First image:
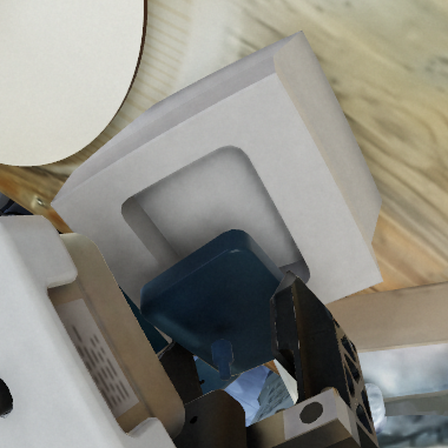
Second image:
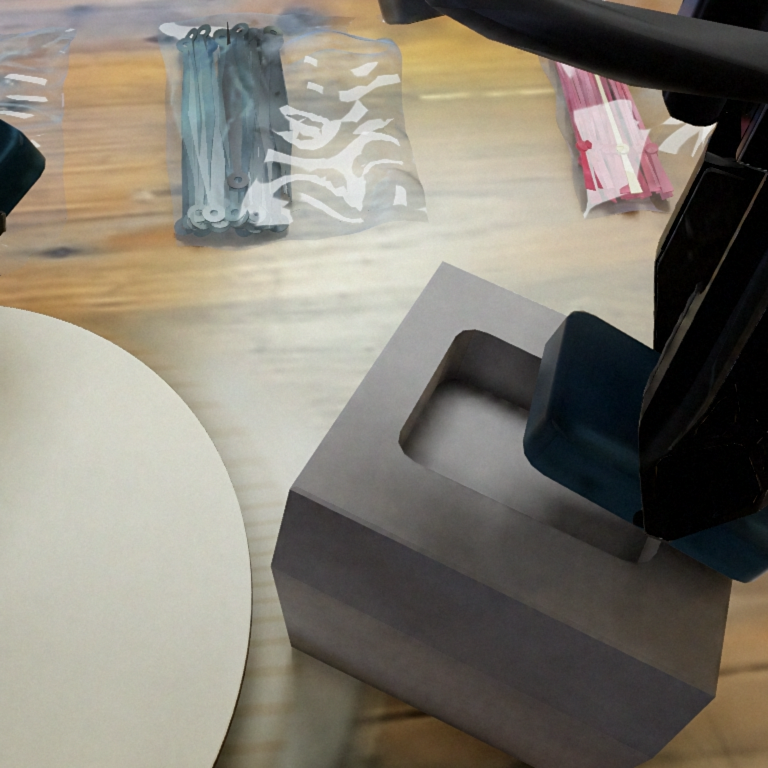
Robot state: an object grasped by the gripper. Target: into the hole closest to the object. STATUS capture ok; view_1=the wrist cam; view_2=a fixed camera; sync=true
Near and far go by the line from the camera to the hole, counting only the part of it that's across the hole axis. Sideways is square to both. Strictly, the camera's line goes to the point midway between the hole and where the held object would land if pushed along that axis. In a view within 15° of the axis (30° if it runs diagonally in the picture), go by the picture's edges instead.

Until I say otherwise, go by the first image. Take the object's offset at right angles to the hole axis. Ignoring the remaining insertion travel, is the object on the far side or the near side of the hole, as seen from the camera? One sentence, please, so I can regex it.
It is on the far side.
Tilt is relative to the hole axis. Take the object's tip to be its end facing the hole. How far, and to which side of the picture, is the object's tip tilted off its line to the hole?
9.7° to the left
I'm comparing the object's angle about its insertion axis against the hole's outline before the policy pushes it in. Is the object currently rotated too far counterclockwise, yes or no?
Yes.
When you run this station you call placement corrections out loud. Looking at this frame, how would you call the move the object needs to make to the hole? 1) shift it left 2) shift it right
1
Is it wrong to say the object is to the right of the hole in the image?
No
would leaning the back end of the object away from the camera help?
no
